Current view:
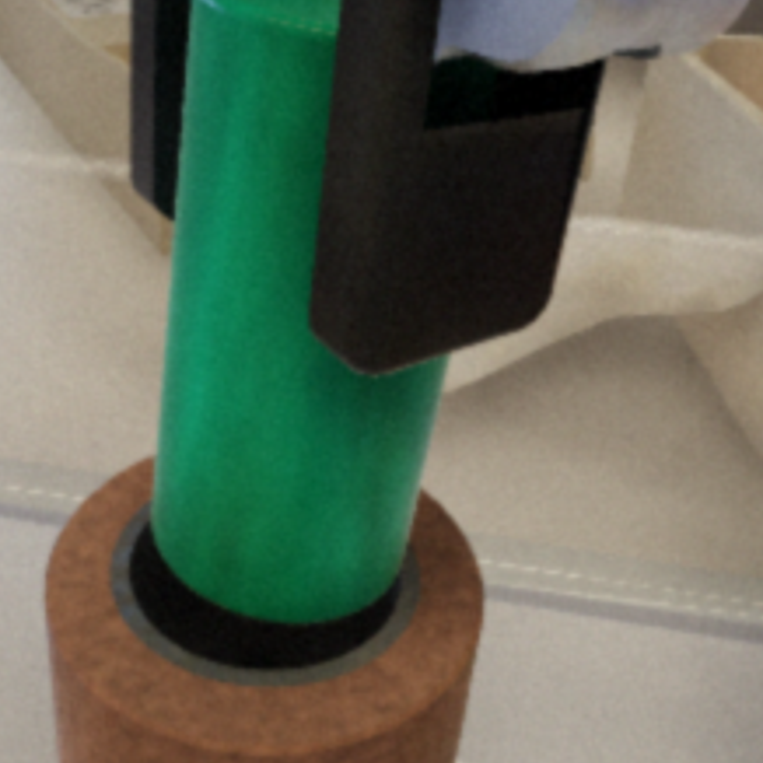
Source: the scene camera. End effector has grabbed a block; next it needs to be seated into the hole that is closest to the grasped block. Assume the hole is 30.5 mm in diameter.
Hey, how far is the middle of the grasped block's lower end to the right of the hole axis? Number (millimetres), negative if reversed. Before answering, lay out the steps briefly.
Bottom at (277, 532), hole at (266, 562)
Gap along the axis ≈ 2.9 mm
Pushed straight in, it lands at (275, 552)
Its miss has a component of 9.0 px right
Scale that way ≈ 8.82 px/mm
Offset = 9.0 / 8.82 = 1.0 mm
=> 1.0
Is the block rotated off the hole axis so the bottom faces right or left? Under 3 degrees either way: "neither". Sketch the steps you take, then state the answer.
Bottom at (277, 532)
20 mm back along its center line: (303, 383)
If it were straight, that would be at (285, 384)
The difference has a component of 17.7 px right
At about 9.64 px/mm, that's 17.7 / 9.64 = 1.8 mm
Its tail end leans asin(1.8 / 20) = 5° that way, so its bottom points left
=> left
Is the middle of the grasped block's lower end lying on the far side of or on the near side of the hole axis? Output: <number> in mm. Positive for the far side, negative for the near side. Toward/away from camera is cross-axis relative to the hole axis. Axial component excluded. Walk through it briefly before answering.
Bottom at (277, 532), hole at (266, 562)
Gap along the axis ≈ 2.9 mm
Pushed straight in, it lands at (275, 552)
Its miss has a component of 10.9 px to the far side
Scale that way ≈ 6.17 px/mm
Offset = 10.9 / 6.17 = 1.8 mm
=> 1.8
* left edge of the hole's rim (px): (130, 555)
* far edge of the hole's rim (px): (271, 477)
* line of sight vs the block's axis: 50 degrees
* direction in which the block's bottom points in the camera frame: [-0.14, 0.88, 0.46]
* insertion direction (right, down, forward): [-0.05, 0.88, 0.48]
